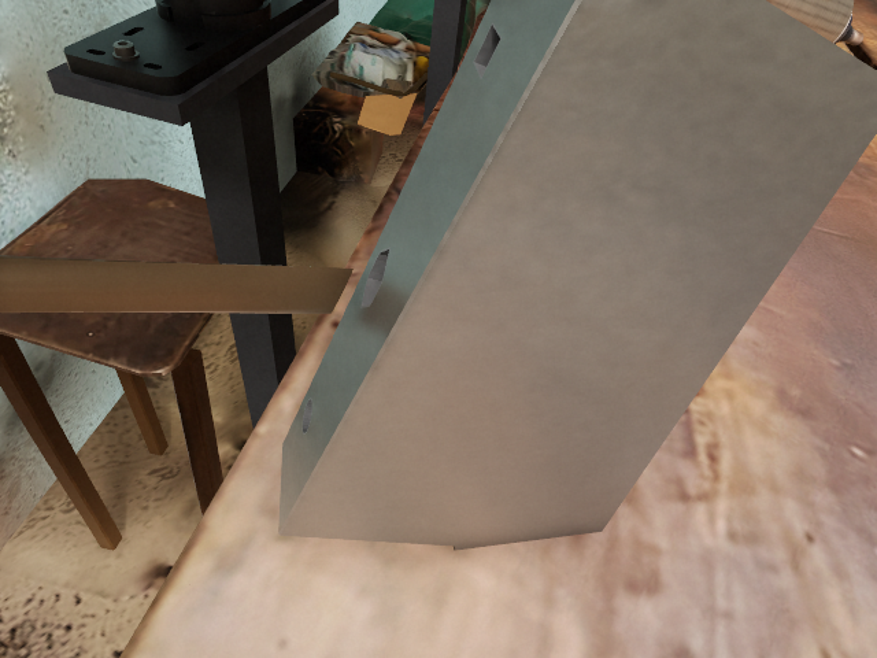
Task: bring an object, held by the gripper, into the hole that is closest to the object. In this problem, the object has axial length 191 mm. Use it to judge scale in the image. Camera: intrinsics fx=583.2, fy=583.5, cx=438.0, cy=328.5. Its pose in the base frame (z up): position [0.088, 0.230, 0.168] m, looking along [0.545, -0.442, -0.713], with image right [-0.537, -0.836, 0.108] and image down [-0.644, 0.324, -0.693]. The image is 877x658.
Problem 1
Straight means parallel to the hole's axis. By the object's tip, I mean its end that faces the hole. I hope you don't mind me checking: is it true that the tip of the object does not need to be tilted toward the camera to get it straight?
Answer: No
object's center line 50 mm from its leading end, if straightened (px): [75, 228]
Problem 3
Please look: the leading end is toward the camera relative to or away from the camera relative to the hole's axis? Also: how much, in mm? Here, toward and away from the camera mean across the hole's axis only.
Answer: away, 9 mm
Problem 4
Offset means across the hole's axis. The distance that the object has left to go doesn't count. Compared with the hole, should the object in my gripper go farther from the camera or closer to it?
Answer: It should go closer to the camera.
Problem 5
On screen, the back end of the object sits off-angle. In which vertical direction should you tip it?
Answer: Up
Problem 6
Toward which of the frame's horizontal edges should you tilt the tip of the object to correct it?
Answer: Toward the bottom edge
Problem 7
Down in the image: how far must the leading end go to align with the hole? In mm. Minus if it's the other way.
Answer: -4
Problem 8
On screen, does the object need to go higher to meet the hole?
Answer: Yes
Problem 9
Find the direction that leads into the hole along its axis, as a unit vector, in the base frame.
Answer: [-0.39, -0.86, -0.33]
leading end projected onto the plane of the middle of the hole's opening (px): [358, 295]
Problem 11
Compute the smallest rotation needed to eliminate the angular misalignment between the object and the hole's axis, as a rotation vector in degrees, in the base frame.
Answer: [-1, 8, -20]
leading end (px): [342, 291]
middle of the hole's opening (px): [374, 278]
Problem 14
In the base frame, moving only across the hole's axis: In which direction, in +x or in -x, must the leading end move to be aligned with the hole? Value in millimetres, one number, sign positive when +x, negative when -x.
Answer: -5
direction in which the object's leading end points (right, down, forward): [0.75, -0.02, 0.66]
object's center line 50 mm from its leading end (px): [69, 285]
